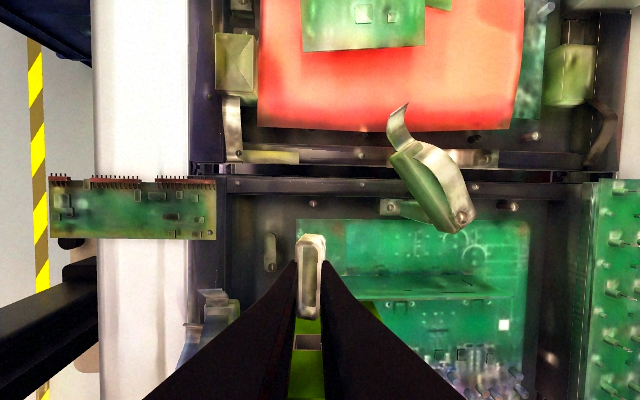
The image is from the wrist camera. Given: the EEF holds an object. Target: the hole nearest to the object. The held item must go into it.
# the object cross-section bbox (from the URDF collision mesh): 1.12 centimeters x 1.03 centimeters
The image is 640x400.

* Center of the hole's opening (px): (308,341)
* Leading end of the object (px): (308,312)
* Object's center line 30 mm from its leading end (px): (310,250)
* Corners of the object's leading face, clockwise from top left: (300,304), (322,307), (318,321), (294,317)
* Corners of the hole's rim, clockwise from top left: (296,334), (321,334), (322,349), (294,349)
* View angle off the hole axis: 58°
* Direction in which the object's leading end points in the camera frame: [-0.04, 0.98, 0.20]
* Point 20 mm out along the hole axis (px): (309,300)
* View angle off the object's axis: 55°
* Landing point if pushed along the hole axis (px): (308,347)
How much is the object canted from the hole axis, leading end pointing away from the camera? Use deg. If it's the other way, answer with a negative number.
9
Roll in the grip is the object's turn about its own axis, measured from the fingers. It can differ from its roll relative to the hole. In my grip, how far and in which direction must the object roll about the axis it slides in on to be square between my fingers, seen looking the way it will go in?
13° counterclockwise
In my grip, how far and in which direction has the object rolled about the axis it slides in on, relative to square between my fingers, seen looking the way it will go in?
13° clockwise
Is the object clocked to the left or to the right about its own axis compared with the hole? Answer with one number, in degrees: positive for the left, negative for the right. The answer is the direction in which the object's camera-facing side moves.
11
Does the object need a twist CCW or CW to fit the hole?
It needs an 11° twist CCW.
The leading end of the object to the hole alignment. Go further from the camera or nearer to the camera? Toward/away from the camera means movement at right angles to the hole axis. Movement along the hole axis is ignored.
Further
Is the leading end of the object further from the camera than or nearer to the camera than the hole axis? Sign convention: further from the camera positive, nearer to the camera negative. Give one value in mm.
-4.2
